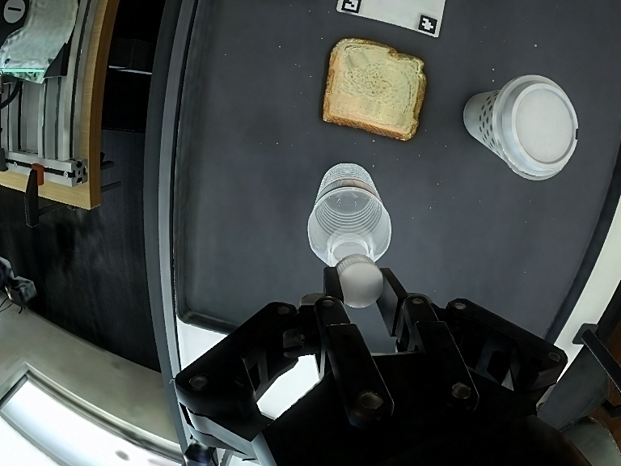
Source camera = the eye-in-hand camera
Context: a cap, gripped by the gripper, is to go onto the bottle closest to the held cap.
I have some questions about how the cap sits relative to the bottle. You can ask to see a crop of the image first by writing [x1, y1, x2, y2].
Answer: [310, 220, 410, 320]
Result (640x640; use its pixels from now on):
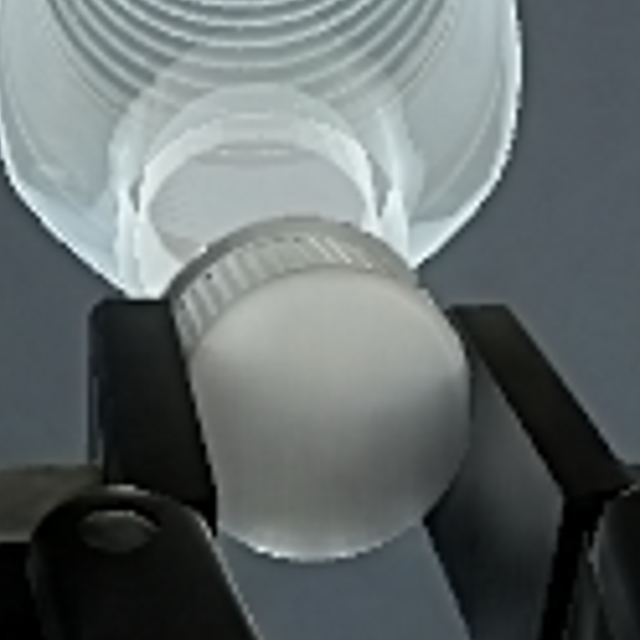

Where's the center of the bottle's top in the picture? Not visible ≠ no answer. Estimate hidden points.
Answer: (257, 251)

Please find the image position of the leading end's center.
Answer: (291, 364)

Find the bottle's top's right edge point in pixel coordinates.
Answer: (381, 247)

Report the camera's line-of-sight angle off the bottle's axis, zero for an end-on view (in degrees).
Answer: 26°

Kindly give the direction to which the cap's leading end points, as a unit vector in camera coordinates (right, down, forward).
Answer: [-0.04, -0.14, 0.99]

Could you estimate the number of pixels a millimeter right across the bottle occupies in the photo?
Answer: 11.1

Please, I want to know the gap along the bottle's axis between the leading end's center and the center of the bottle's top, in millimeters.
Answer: 6 mm

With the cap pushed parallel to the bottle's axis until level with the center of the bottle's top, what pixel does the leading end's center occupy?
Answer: (290, 330)

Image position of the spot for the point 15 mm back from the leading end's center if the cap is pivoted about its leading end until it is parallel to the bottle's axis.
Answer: (294, 453)

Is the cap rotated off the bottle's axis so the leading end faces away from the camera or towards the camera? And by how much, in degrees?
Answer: Away, 13°

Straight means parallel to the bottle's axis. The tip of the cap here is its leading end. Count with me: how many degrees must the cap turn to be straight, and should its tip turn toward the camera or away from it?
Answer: 13 degrees, toward the camera.

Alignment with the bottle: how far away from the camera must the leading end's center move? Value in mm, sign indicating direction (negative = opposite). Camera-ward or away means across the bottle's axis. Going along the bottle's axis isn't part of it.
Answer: -8

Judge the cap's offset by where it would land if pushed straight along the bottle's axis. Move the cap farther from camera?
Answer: No

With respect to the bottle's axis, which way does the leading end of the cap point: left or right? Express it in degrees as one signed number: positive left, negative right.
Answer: 10

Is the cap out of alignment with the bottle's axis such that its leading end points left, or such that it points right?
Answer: Left
